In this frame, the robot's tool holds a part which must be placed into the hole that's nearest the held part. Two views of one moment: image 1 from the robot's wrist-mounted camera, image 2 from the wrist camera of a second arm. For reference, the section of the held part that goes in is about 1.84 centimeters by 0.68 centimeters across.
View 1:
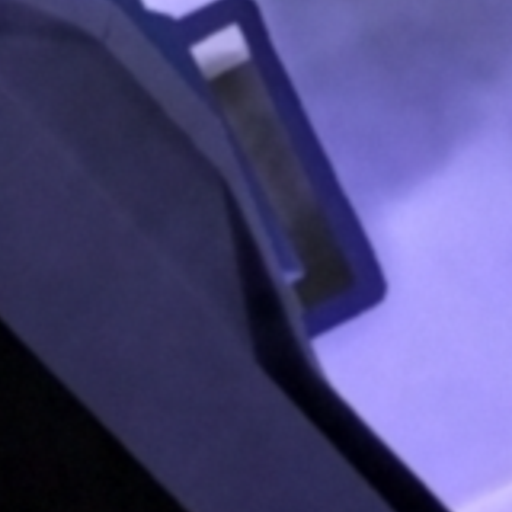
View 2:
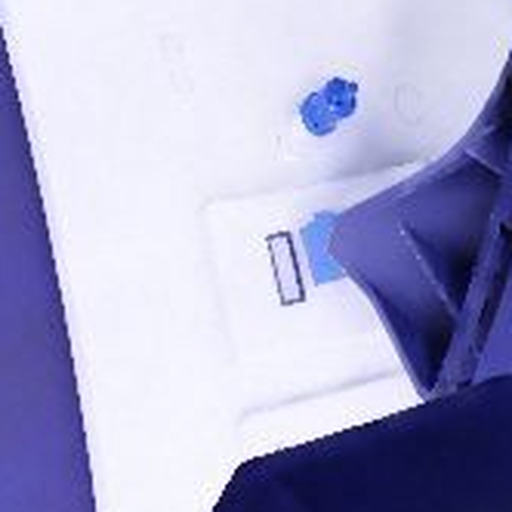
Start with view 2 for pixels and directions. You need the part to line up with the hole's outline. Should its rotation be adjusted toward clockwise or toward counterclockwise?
It should be adjusted toward clockwise.
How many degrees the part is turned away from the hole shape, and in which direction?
3° counterclockwise
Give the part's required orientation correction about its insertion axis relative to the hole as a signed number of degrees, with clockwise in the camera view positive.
3°
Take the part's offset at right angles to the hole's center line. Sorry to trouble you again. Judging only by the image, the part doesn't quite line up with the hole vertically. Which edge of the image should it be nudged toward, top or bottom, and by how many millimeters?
Top, 1.4 mm
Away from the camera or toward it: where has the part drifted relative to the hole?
Away from it
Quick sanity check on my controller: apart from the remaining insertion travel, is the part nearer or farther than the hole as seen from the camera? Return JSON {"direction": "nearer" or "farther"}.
{"direction": "farther"}
